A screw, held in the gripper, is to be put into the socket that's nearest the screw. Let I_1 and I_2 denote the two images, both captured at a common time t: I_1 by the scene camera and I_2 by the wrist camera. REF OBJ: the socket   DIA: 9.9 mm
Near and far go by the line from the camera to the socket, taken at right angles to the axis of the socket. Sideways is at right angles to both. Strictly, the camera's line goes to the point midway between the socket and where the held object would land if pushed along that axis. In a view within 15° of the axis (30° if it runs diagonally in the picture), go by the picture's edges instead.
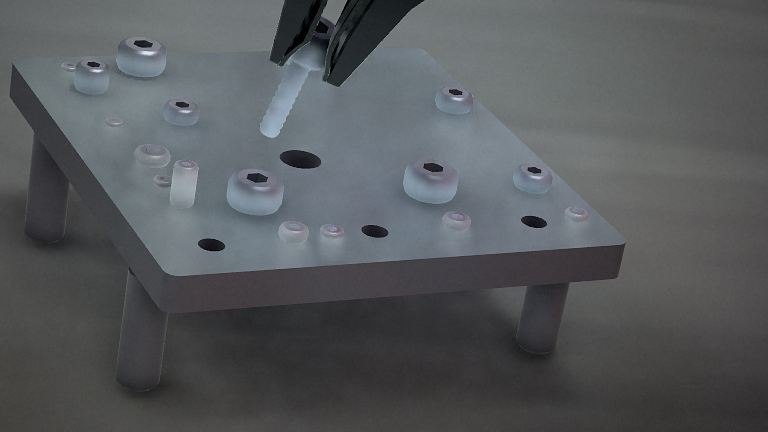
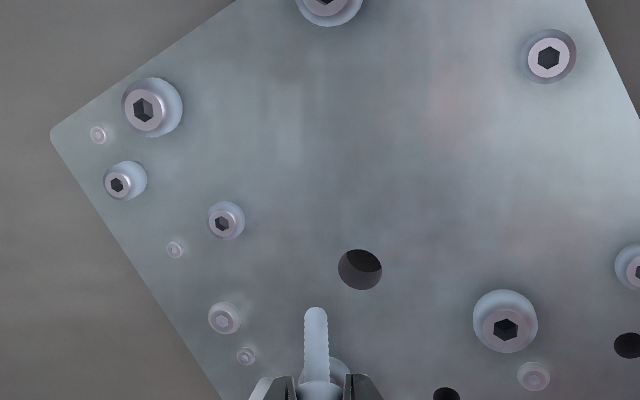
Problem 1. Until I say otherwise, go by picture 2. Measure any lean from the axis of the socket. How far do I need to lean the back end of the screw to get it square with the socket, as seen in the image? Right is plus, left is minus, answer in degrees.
-18°
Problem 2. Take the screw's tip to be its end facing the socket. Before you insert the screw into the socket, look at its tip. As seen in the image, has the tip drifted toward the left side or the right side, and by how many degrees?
The left side, 18 degrees
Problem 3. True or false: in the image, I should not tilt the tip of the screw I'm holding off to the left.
True
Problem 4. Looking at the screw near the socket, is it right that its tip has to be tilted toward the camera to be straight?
No
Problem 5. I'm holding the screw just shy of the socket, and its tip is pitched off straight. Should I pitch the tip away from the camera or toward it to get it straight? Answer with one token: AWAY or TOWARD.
AWAY
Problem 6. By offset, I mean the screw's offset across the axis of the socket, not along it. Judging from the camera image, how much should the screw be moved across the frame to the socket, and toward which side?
4.6 mm toward the right
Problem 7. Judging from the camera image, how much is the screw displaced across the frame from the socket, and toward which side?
4.6 mm toward the left
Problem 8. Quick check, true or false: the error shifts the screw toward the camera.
False
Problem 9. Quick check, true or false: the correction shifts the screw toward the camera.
True
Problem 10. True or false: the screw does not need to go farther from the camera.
True
